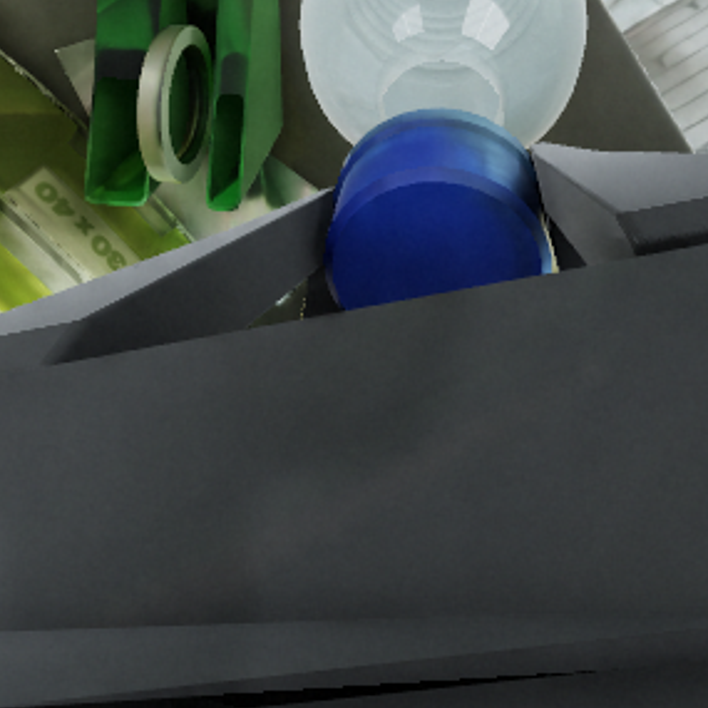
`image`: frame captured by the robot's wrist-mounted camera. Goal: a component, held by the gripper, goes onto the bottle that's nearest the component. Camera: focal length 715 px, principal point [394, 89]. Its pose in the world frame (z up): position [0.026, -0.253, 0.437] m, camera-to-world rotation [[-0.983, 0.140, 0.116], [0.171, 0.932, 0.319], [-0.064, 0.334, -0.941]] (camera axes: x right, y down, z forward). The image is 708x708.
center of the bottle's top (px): [440, 120]
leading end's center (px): [439, 203]
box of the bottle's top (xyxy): [378, 60, 503, 176]
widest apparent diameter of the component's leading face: 208 px
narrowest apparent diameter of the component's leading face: 180 px
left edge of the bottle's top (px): [378, 119]
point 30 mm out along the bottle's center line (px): [440, 186]
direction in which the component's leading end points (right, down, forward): [0.08, -0.37, 0.93]
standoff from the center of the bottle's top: 30.1 mm
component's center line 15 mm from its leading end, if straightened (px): [438, 251]
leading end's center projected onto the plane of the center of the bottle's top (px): [439, 134]
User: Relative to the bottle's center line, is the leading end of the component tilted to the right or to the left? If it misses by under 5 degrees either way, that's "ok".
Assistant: ok
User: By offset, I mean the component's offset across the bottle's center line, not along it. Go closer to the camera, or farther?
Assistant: Closer.
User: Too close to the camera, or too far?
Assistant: Too far.
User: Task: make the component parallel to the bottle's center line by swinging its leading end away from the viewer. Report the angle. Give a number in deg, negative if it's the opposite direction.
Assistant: 2.0
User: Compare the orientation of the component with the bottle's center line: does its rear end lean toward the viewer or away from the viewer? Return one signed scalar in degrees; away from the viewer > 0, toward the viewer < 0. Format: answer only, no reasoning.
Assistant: 2.0
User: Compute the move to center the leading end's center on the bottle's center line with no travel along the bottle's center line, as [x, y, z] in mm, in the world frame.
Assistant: [-0.7, -3.1, 0.0]
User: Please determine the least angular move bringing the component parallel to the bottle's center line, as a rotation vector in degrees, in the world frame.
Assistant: [2, -1, 0]
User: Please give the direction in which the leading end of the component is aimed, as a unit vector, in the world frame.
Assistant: [-0.02, -0.03, -1.00]
